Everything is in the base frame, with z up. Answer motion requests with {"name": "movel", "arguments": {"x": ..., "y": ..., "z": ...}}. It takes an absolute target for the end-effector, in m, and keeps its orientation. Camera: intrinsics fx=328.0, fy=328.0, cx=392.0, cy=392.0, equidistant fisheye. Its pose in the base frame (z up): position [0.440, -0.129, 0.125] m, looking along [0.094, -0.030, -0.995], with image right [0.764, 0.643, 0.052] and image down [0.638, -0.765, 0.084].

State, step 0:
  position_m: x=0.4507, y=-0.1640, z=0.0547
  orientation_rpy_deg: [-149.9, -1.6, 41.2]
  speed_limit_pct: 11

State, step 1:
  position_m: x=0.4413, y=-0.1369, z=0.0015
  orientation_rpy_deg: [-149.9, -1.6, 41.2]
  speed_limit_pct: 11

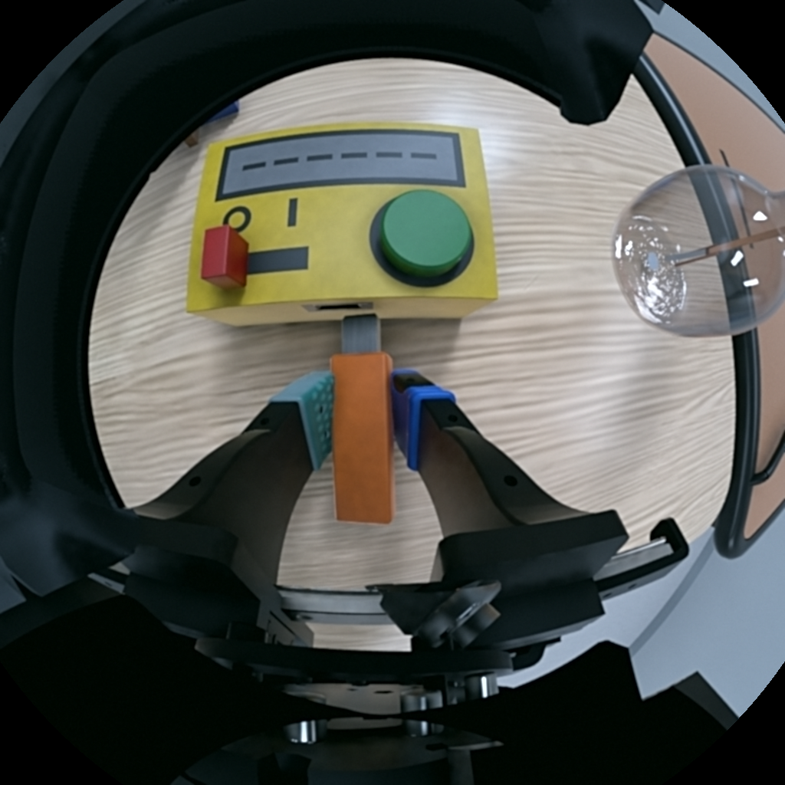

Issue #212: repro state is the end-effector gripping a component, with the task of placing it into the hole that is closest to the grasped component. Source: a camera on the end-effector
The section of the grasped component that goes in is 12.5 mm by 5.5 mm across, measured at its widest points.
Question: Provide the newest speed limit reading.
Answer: 11%
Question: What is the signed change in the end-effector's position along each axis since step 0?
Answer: x=-0.0094, y=0.0271, z=-0.0532
